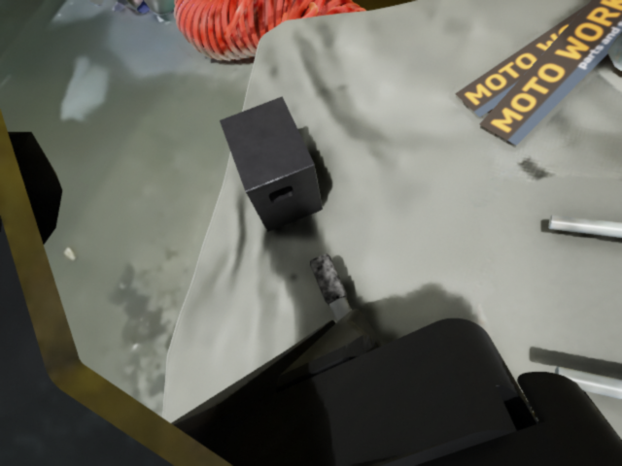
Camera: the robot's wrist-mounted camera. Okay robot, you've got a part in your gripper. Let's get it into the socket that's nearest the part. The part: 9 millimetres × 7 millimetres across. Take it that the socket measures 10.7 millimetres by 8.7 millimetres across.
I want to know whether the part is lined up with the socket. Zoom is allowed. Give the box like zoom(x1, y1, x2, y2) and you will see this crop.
zoom(220, 170, 410, 360)
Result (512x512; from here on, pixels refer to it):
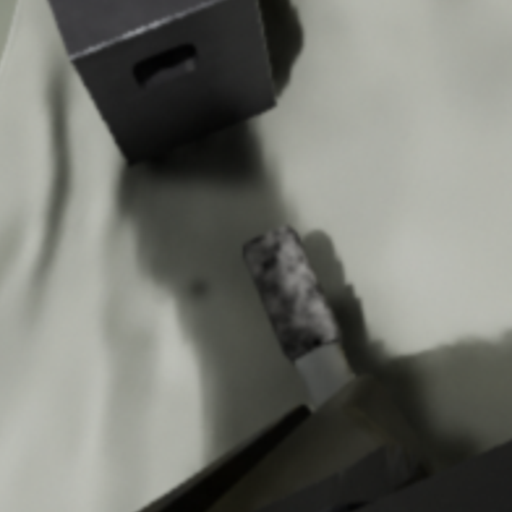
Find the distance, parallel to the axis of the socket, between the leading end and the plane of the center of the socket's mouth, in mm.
31 mm
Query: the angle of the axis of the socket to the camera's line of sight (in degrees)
59
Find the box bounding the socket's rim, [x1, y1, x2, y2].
[132, 43, 199, 87]
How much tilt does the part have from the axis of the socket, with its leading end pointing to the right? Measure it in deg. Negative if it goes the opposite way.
0
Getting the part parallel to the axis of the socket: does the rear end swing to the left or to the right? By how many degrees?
0°
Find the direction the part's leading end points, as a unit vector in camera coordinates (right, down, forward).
[-0.36, -0.83, 0.41]
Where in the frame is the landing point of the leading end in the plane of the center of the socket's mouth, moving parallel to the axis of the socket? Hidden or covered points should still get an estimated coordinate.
[198, 75]
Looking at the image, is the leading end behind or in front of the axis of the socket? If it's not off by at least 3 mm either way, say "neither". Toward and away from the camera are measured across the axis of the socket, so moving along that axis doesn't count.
Behind
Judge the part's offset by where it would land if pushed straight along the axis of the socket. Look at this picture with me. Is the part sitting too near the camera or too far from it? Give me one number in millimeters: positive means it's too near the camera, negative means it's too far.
-7 mm
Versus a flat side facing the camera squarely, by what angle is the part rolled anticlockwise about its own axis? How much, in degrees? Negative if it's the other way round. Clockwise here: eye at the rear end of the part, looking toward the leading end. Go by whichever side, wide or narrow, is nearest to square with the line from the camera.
1
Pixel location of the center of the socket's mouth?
[166, 66]
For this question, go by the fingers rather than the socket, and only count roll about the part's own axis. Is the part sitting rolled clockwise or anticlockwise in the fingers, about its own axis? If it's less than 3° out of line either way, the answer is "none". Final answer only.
Clockwise
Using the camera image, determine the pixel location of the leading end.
[266, 236]
